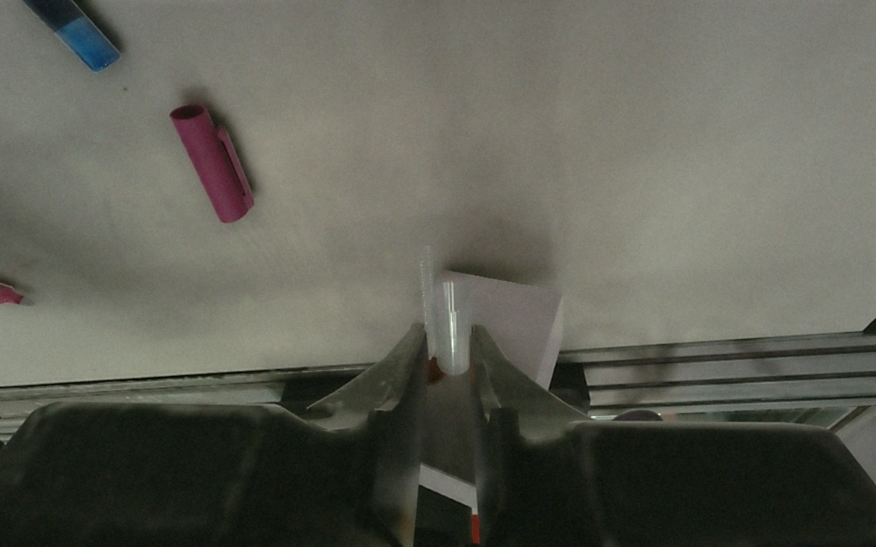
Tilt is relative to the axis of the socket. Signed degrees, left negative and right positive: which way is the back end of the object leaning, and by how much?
+9°
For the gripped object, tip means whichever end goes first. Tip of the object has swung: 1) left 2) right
1
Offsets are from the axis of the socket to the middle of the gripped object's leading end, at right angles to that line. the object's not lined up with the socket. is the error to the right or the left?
to the right
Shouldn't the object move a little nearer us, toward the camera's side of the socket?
No
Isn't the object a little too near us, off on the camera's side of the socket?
Yes
